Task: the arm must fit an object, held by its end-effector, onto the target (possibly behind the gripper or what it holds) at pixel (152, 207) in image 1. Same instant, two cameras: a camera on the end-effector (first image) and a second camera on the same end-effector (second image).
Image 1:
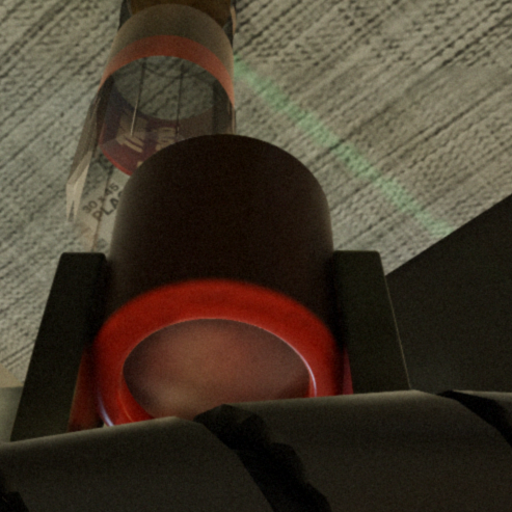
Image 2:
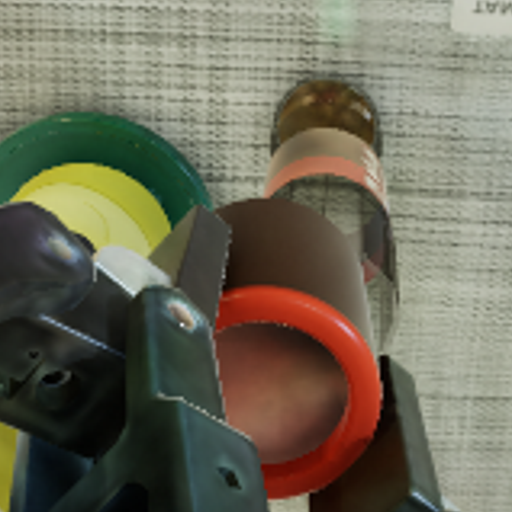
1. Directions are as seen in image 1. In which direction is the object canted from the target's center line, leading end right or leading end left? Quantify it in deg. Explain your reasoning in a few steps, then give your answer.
Leading end at (222, 225)
30 mm back along its center line: (220, 347)
If it were straight, that would be at (224, 338)
The difference has a component of 2.8 px left
At about 6.72 px/mm, that's 2.8 / 6.72 = 0.4 mm
Its back end leans asin(0.4 / 30) = 1° that way, so its leading end points right
Final answer: 1° right

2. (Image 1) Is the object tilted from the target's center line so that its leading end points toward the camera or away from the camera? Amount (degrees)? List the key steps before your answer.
If it were straight, the object would be seen about 34° from end-on
It's seen about 37° from end-on
Its back end leans 37 - 34 = 3° away from the camera, so its leading end points toward the camera
Final answer: 3° toward

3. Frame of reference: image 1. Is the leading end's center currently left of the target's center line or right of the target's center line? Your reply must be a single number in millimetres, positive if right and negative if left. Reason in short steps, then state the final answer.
Leading end at (222, 225), target at (152, 207)
Gap along the axis ≈ 6.5 mm
Pushed straight on, it lands at (222, 205)
Its miss has a component of 69.6 px right
Scale that way ≈ 5.35 px/mm
Offset = 69.6 / 5.35 = 13.0 mm
Final answer: 13.0

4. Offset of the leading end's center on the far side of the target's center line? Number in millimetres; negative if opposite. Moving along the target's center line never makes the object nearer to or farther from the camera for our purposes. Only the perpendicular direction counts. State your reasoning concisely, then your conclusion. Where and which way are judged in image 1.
Image 1: leading end at (222, 225), target at (152, 207)
Image 2: leading end at (265, 289), target at (317, 313)
Let g be the gap along the axis, d the offset away from image 1's camera, and s the offset to the right in image 1
s ≈ 13.0 mm
In image 1 it looks 1.6 mm out along the axis: 0.54 g + 0.84 d - 0.06 s = 1.6
In image 2 it looks -3.4 mm out along the axis: 0.51 g - 0.63 d - 0.59 s = -3.4
Solving: g = 6.6 mm, d = -1.4 mm
Final answer: -1.4

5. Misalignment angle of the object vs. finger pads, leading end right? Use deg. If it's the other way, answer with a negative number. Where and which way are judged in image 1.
-1
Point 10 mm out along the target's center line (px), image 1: (148, 238)
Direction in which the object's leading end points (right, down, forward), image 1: [0.06, -0.50, 0.87]
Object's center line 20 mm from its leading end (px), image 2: (260, 343)
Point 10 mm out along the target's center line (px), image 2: (314, 340)
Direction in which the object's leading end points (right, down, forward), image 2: [0.05, -0.22, 0.97]
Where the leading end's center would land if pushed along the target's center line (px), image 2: (268, 273)

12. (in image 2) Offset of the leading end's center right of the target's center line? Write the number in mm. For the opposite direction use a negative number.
-10.9

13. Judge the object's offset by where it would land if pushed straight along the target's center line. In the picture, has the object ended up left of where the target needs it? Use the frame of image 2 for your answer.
Yes

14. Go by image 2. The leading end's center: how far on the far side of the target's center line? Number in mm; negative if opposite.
-7.3

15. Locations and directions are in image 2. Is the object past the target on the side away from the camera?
No
